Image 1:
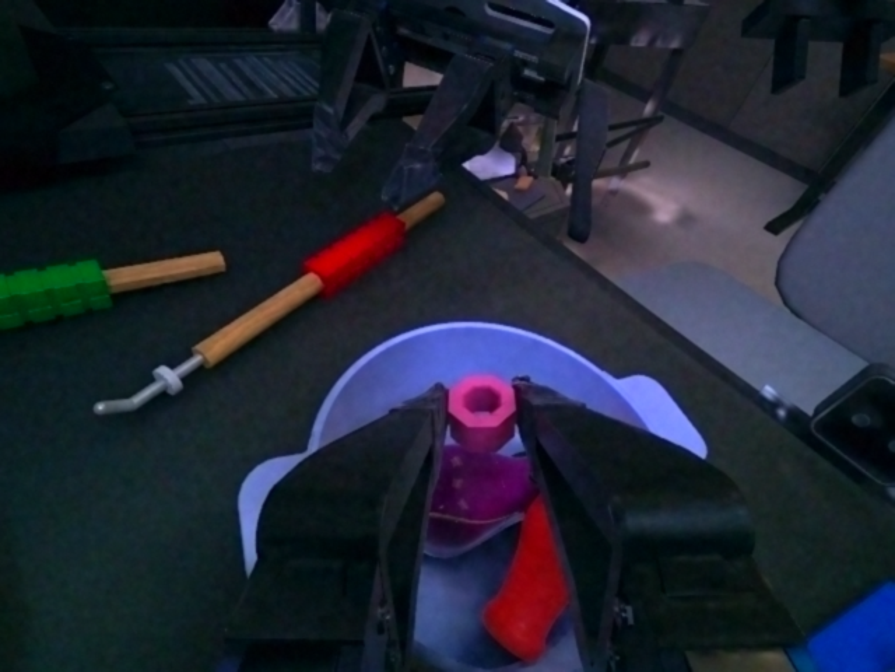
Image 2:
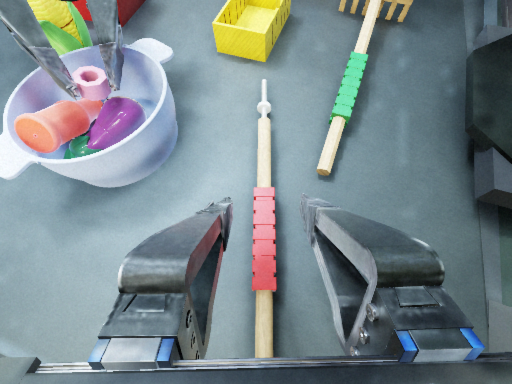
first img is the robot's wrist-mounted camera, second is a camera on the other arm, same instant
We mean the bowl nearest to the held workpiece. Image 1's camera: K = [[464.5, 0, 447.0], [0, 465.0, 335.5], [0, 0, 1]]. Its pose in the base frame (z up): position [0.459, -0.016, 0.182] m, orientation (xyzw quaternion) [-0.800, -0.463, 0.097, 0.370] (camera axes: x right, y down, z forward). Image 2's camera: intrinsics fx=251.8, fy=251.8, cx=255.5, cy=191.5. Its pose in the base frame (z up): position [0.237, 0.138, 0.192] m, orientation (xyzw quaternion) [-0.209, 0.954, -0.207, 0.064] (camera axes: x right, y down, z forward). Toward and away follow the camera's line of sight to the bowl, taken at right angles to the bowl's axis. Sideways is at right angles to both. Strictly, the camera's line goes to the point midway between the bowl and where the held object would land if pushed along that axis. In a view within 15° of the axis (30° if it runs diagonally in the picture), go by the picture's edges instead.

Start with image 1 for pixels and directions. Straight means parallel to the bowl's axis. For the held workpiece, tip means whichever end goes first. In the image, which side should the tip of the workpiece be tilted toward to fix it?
Left
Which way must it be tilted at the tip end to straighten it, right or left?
left
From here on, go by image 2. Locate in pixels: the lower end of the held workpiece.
[95, 90]
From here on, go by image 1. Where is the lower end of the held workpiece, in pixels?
[482, 426]
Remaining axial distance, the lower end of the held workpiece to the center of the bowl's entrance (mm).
6 mm
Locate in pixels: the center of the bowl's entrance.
[503, 454]
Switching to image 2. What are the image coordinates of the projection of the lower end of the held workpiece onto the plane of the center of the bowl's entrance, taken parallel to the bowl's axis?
[100, 96]
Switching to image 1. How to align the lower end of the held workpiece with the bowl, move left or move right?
right
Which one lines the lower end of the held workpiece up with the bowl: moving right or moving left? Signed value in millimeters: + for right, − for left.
10
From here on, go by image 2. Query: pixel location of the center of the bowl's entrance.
[87, 96]
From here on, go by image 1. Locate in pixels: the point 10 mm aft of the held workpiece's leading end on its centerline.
[481, 406]
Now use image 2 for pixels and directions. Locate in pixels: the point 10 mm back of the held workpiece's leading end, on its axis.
[90, 79]
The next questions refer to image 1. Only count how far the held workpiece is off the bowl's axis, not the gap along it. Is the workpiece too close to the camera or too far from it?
Too far
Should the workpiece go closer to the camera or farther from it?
Closer
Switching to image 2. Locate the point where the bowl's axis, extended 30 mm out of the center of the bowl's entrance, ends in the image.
[58, 60]
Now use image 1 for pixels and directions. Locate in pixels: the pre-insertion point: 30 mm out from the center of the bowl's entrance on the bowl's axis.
[532, 400]
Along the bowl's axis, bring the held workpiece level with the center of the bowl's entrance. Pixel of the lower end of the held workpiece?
[477, 435]
